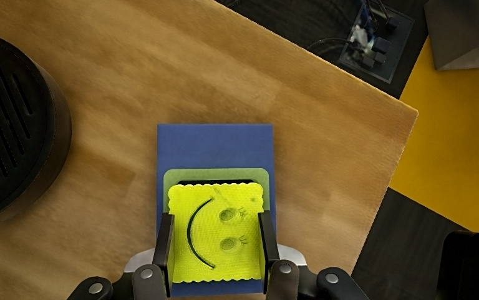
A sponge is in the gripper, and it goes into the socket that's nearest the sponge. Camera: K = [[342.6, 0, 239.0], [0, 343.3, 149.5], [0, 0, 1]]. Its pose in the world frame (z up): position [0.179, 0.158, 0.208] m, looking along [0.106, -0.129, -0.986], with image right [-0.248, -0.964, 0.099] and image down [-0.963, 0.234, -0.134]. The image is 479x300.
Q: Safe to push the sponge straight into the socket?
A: Not yet. Swing the sponge's back end 2° to the right and 4° toward the top of the picture, pivoting on its leading end. Move the sponge 2.2 mm toward the top of the picture. Then slide it straight in.

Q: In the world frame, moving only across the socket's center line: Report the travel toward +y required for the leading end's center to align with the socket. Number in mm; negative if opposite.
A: -0.9

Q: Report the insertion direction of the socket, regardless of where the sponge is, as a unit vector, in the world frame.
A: [0.00, 0.00, -1.00]

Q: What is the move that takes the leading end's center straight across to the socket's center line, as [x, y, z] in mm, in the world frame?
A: [2.0, -0.9, 0.0]

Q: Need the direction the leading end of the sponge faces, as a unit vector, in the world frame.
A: [0.05, -0.05, -1.00]
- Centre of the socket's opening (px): (217, 222)
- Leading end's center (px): (217, 226)
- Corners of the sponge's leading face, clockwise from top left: (173, 184), (258, 181), (261, 268), (174, 272)
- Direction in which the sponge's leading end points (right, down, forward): [-0.06, 0.07, 1.00]
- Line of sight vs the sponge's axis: 9°

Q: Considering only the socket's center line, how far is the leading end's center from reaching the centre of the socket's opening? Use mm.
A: Unclear from nearly end-on: roughly 0 to 7 mm. A side view would settle it.
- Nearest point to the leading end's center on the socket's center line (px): (217, 222)
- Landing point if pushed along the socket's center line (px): (216, 225)
